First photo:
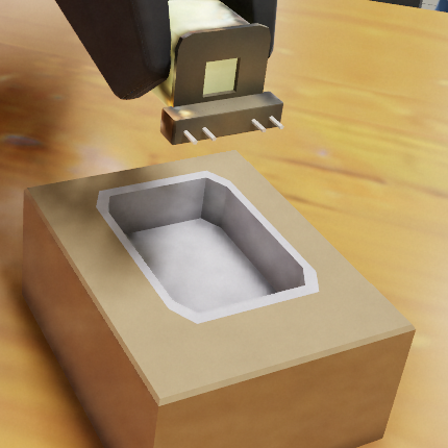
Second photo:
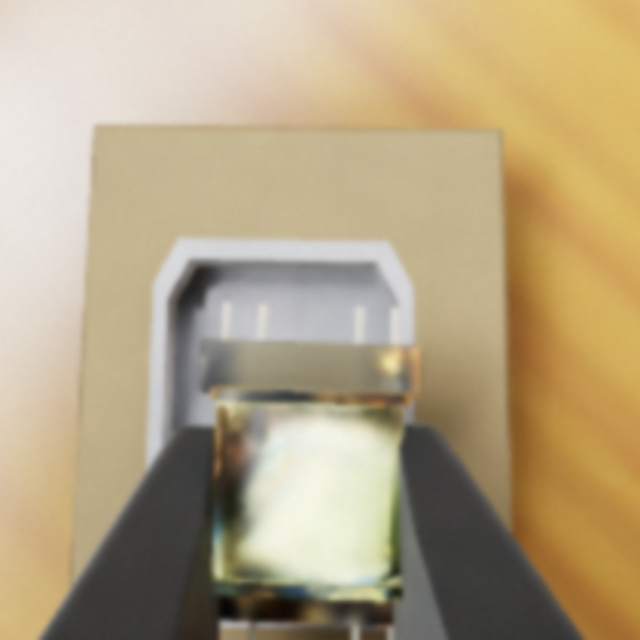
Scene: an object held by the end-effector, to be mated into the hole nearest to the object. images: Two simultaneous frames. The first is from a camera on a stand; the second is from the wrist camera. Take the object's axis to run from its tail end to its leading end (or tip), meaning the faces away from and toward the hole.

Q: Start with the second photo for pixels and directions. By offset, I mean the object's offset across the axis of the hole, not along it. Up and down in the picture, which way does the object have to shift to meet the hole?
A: Up
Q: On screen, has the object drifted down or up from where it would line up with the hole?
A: Down
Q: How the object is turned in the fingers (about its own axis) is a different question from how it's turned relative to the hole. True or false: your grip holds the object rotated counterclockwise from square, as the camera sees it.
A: False
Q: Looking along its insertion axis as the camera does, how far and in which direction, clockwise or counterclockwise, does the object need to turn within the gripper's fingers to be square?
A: It needs to turn 2° counterclockwise in the fingers.
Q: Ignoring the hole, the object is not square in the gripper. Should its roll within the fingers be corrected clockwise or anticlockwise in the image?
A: Anticlockwise
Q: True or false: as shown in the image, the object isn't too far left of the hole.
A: True
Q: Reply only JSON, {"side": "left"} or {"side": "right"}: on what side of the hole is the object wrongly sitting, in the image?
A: {"side": "right"}
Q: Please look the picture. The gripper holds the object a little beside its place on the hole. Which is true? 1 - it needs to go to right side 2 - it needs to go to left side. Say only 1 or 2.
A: 2
